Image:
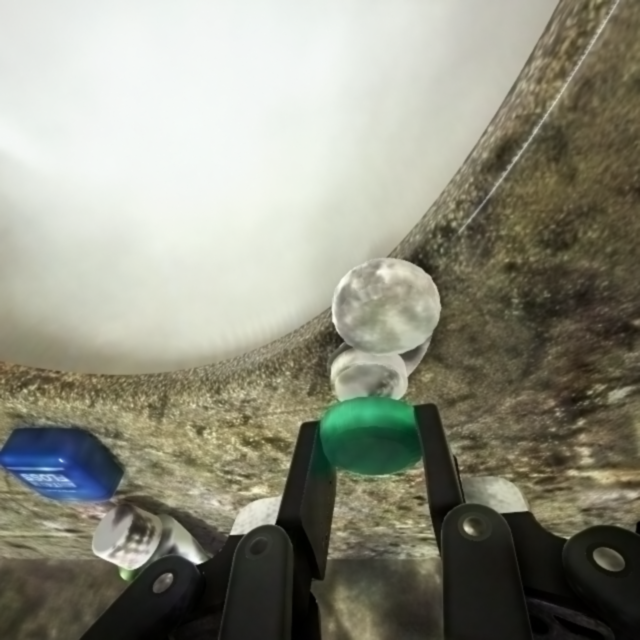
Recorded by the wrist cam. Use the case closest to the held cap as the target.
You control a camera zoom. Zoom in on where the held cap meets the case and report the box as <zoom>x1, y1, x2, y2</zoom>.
<zoom>280, 310, 460, 490</zoom>
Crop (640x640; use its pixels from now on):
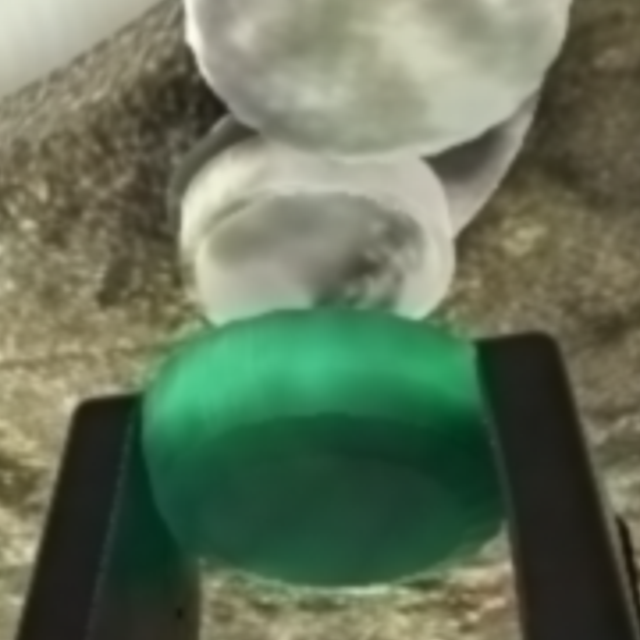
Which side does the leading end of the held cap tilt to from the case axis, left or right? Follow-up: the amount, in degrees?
Right, 1°
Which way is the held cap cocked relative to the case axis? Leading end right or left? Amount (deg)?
Right, 1°
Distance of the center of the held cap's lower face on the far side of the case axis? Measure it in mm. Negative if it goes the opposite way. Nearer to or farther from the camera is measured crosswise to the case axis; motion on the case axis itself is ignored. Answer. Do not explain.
-3.7
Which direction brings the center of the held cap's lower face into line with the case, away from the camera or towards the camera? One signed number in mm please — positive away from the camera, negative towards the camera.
3.7
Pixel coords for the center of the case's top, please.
(316, 273)
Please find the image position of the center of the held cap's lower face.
(325, 414)
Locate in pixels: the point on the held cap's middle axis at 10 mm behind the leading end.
(330, 522)
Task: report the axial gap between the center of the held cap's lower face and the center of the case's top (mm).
18.0 mm
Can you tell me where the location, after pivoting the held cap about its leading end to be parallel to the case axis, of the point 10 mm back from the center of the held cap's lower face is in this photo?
(333, 522)
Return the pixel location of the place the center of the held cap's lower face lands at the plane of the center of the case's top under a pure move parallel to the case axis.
(313, 250)
